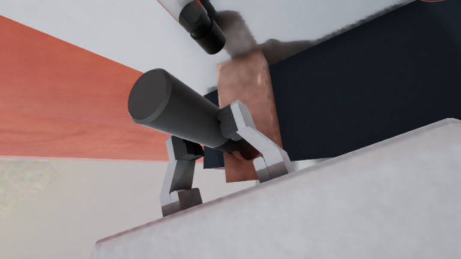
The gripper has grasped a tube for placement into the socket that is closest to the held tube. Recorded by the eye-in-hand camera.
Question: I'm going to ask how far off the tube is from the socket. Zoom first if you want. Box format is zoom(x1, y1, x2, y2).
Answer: zoom(160, 80, 310, 230)
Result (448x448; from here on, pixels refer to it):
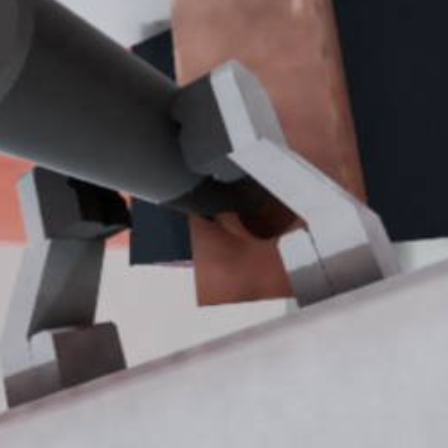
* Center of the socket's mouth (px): (256, 188)
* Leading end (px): (229, 177)
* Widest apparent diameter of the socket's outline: 103 px
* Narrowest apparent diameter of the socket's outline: 96 px
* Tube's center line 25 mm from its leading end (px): (184, 155)
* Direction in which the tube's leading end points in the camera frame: [0.46, 0.26, 0.85]
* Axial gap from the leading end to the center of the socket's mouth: 1.2 mm
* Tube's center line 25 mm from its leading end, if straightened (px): (187, 162)
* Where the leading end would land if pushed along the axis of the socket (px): (231, 178)
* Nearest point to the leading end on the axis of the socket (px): (255, 187)

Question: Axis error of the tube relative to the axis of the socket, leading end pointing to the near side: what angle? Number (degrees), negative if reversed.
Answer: 3

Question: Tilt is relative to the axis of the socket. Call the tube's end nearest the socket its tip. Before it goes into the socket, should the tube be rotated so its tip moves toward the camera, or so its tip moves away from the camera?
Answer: It should be rotated so its tip moves away from the camera.

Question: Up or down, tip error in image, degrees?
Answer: Down 3°

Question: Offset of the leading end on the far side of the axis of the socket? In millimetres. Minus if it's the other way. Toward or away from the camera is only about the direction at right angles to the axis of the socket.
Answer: 8.3

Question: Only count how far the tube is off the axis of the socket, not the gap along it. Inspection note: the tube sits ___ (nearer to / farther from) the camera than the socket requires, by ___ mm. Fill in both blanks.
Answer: Farther from, 8.3 mm
